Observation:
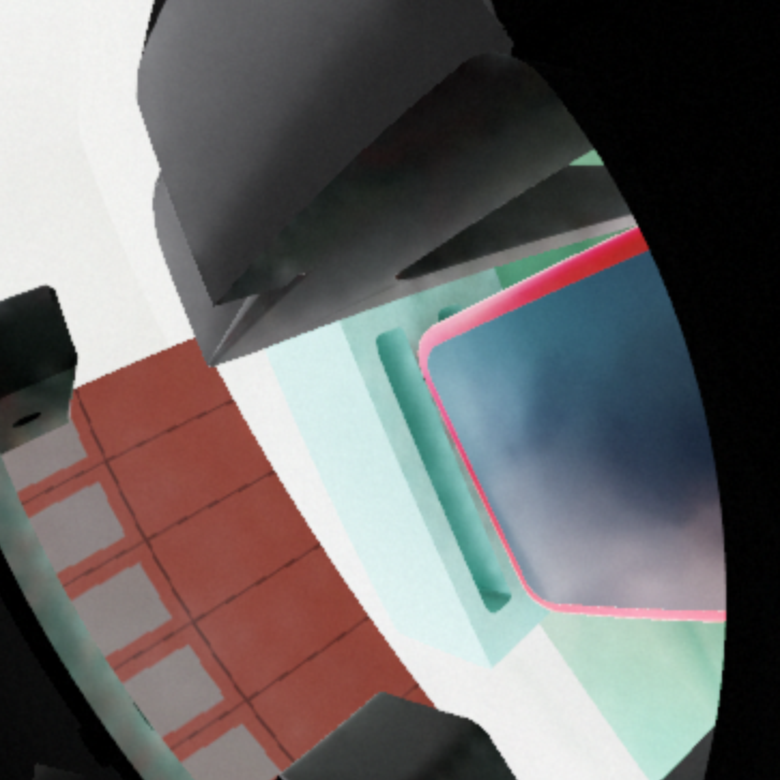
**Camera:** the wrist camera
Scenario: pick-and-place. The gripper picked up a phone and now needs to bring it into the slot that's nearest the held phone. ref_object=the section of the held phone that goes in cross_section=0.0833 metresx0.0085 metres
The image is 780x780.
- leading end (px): [481, 479]
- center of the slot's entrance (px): [448, 481]
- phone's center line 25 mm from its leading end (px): [550, 469]
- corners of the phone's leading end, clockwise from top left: [411, 359], [433, 349], [541, 583], [525, 599]
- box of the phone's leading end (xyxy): [411, 349, 541, 599]
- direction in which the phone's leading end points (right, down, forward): [-0.62, 0.19, 0.76]
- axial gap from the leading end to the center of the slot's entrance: 5.0 mm
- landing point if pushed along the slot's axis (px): [469, 479]
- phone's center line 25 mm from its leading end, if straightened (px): [551, 480]

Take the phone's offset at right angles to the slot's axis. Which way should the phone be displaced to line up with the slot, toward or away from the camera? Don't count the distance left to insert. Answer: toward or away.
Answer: toward

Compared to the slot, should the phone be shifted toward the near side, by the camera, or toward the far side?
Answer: Toward the near side, 7.2 mm.

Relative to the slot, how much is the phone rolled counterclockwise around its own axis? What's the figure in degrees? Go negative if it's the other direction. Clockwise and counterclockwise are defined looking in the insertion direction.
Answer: 0.1

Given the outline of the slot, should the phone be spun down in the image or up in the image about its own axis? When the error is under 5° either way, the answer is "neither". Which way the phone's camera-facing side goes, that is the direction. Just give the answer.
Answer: neither

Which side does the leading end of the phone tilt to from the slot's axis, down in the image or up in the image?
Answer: down

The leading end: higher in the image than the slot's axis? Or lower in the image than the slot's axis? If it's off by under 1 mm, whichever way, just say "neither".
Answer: neither
